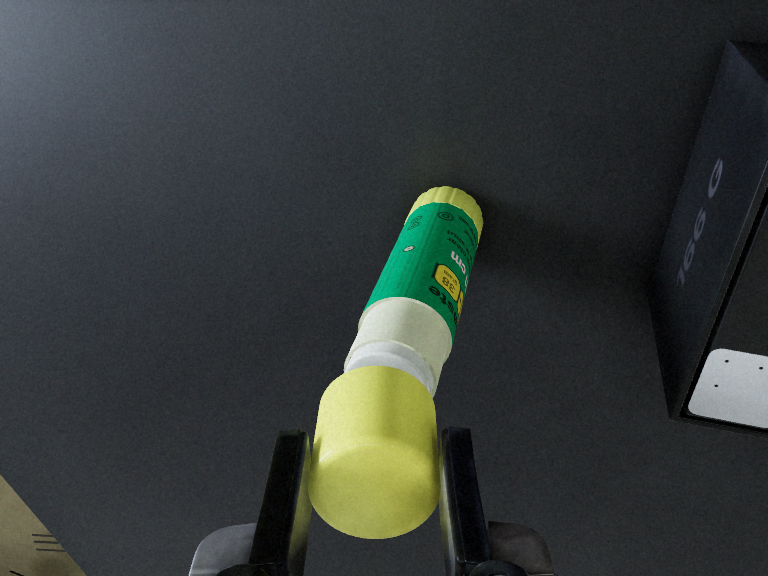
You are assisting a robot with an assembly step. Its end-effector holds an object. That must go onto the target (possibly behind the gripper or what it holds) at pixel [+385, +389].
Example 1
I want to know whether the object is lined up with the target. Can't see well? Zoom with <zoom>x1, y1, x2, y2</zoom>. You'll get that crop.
<zoom>240, 310, 480, 550</zoom>
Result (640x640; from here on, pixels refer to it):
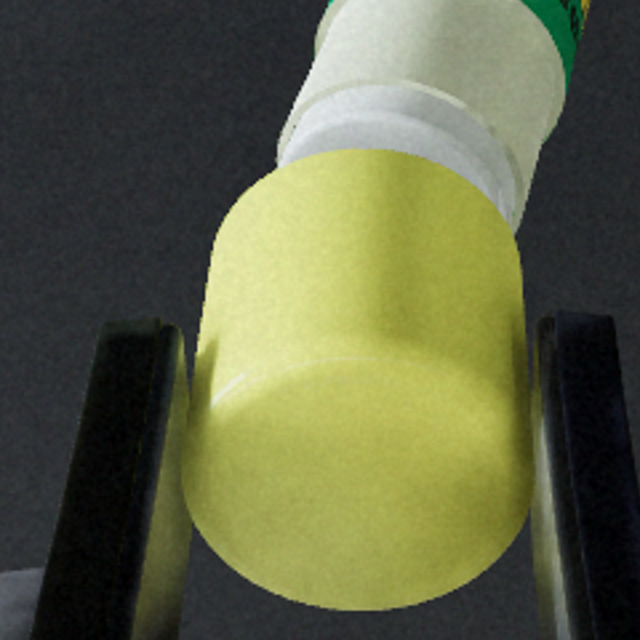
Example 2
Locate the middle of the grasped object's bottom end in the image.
x=365, y=276
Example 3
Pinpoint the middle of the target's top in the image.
x=388, y=211
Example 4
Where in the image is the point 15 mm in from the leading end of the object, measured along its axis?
x=361, y=378
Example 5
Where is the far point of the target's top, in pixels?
x=358, y=293
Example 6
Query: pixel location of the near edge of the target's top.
x=420, y=123
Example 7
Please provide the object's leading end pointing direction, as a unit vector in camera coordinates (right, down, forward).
[0.02, -0.46, 0.89]
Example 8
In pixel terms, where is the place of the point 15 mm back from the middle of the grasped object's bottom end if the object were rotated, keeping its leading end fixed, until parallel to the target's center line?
x=326, y=384
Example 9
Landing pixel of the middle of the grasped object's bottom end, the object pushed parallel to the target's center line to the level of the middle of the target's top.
x=388, y=212
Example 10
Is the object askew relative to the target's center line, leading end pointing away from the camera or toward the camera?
Away
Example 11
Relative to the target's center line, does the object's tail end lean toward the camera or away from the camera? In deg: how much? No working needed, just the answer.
8° toward
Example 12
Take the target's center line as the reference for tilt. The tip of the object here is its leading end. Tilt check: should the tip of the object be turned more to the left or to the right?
right
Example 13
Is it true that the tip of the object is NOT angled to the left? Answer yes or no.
no
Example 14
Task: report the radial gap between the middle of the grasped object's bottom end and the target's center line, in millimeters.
0.1
